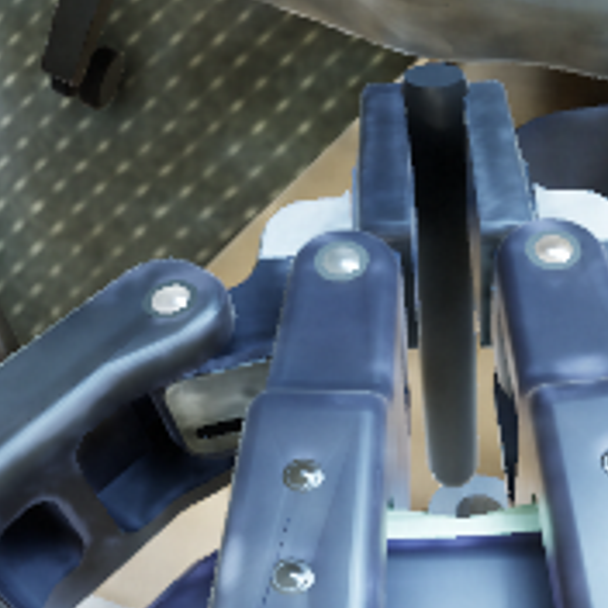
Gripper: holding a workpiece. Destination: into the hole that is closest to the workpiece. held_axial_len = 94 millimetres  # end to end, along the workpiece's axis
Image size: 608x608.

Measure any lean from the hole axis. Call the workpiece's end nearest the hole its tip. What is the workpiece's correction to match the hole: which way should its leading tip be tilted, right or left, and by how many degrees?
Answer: Left, 8 degrees
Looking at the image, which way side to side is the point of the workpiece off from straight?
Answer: Right
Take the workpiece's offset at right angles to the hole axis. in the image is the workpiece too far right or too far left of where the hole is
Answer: too far left
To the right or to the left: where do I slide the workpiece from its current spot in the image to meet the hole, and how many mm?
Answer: To the right, 7.9 mm
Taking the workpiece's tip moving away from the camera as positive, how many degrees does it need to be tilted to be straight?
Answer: -3°
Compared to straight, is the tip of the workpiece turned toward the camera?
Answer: No
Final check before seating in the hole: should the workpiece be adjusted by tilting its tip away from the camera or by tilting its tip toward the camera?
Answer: It should be adjusted by tilting its tip 3° toward the camera.
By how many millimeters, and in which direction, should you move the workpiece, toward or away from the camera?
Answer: 3.8 mm away from the camera
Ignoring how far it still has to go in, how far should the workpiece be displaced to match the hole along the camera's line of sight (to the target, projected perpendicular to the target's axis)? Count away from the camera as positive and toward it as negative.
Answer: +3.8 mm
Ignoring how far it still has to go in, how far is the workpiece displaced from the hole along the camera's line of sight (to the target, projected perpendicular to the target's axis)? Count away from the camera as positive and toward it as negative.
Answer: -3.8 mm
